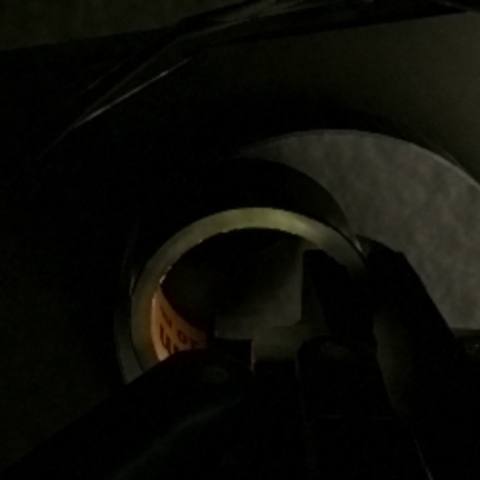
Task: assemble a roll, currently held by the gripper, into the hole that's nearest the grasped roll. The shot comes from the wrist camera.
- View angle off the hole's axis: 30°
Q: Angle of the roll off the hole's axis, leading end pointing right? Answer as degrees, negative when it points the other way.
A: 0
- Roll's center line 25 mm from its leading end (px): (250, 319)
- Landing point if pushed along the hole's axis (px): (242, 257)
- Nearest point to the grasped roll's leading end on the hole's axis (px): (324, 335)
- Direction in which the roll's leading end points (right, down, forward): [0.04, -0.28, 0.96]
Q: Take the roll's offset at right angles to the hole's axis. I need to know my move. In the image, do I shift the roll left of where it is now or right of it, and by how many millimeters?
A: Right of it, 14 mm
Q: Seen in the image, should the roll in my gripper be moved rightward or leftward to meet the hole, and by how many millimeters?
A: Rightward, 14 mm
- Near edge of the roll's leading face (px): (219, 158)
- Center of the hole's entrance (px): (323, 332)
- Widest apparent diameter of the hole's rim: 220 px
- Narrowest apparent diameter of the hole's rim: 194 px
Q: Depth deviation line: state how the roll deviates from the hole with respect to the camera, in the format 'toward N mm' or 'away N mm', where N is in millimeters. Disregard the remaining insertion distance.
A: toward 21 mm
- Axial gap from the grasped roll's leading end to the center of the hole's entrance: 2 mm
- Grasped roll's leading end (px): (243, 260)
